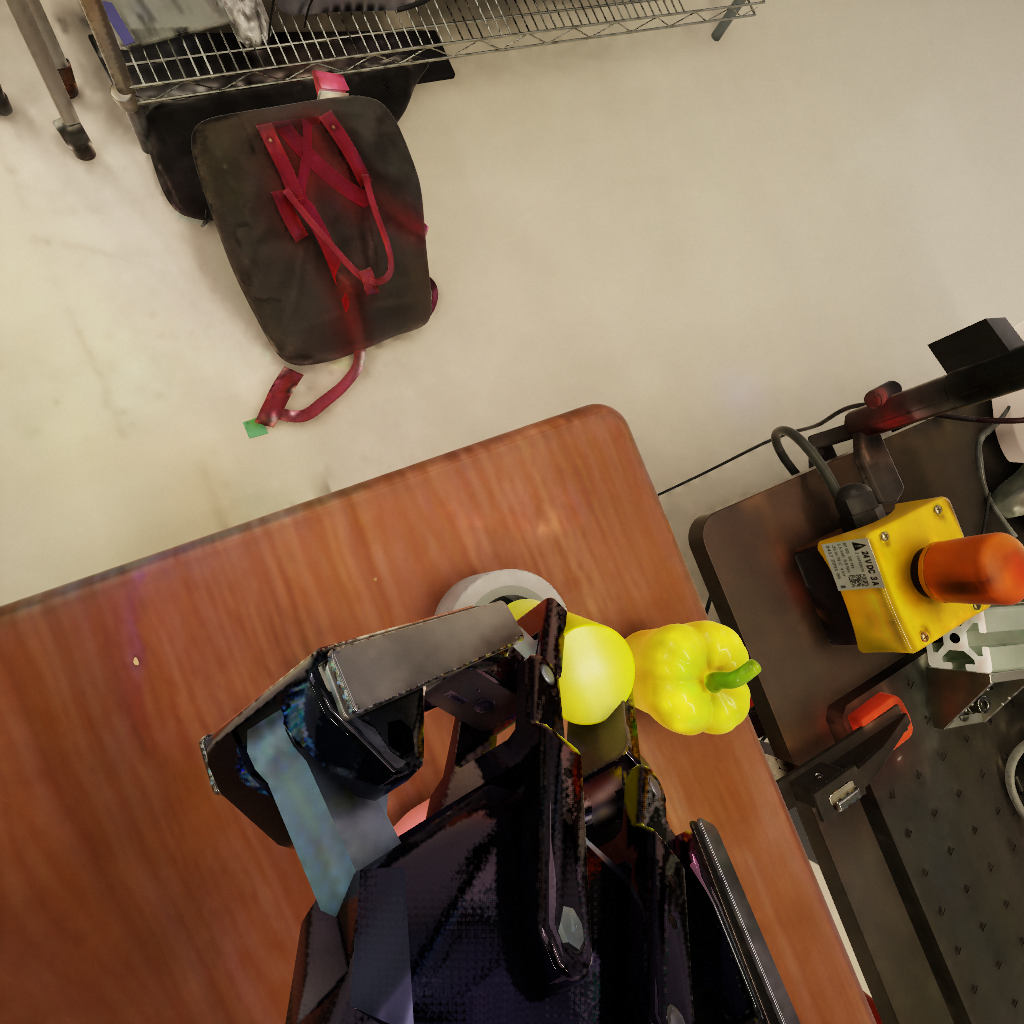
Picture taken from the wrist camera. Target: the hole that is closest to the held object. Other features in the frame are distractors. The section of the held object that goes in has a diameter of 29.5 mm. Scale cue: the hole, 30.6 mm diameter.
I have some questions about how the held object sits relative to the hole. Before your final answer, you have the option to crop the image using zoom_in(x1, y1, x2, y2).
zoom_in(430, 550, 640, 760)
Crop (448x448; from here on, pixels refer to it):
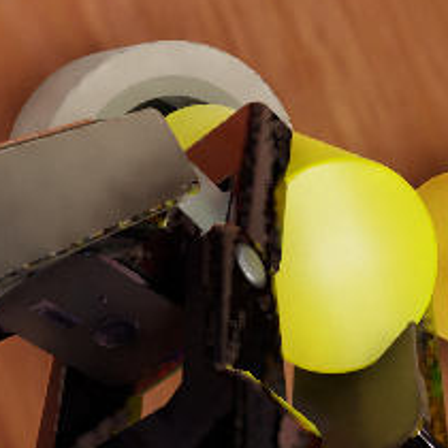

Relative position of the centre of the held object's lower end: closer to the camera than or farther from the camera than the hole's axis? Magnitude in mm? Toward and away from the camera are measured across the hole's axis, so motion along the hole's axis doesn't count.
Farther, 3.2 mm

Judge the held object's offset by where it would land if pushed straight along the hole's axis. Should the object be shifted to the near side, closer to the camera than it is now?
Yes

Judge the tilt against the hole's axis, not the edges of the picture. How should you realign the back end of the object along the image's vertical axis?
Tilt it up

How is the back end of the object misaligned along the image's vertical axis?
Tilted down

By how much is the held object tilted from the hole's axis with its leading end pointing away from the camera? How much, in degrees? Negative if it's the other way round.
-2

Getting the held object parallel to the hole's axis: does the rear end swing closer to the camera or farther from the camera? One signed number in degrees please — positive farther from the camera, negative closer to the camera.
-2

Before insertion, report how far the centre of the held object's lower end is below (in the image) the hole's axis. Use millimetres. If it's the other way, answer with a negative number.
0.4
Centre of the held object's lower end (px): x=203, y=185
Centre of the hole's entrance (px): x=175, y=178
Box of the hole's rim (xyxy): [95, 96, 252, 262]
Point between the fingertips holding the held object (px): x=296, y=224
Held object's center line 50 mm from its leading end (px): x=317, y=249
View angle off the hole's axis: 17°
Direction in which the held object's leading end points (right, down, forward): [-0.30, 0.02, 0.95]
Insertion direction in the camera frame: [-0.29, 0.15, 0.94]
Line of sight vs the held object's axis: 22°
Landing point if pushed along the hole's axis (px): x=191, y=183
